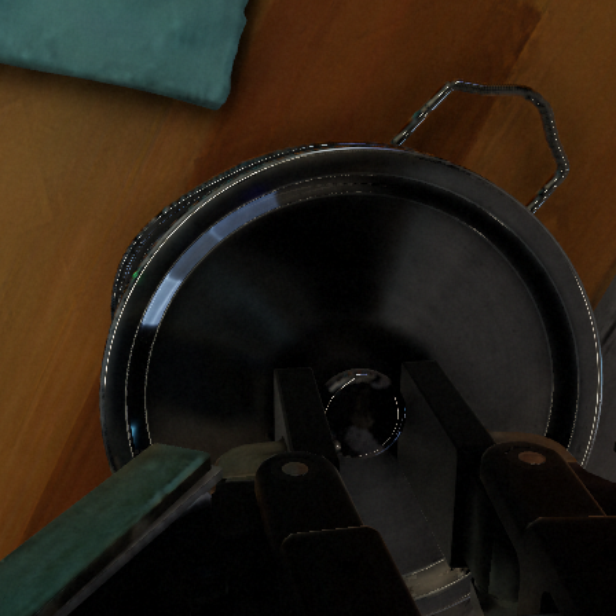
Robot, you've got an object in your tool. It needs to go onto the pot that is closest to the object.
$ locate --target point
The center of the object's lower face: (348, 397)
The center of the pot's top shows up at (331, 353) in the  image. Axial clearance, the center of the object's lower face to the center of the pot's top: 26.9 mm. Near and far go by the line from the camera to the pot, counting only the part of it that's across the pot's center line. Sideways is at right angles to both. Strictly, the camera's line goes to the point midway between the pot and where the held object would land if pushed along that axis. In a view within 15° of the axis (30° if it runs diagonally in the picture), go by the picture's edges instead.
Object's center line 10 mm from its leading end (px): (358, 413)
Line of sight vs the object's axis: 20.4°
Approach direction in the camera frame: [-0.02, -0.27, 0.96]
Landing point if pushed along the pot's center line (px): (326, 353)
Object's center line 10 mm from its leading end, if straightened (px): (358, 416)

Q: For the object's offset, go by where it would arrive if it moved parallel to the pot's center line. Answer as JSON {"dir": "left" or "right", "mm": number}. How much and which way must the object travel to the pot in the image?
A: {"dir": "right", "mm": 0.9}

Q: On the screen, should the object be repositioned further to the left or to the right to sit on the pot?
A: It should be repositioned further to the right.

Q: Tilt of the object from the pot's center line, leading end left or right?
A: Left

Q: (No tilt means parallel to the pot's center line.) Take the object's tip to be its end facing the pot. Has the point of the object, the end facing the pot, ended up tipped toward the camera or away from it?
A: Away from it

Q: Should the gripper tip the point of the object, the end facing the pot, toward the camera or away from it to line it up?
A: Toward the camera
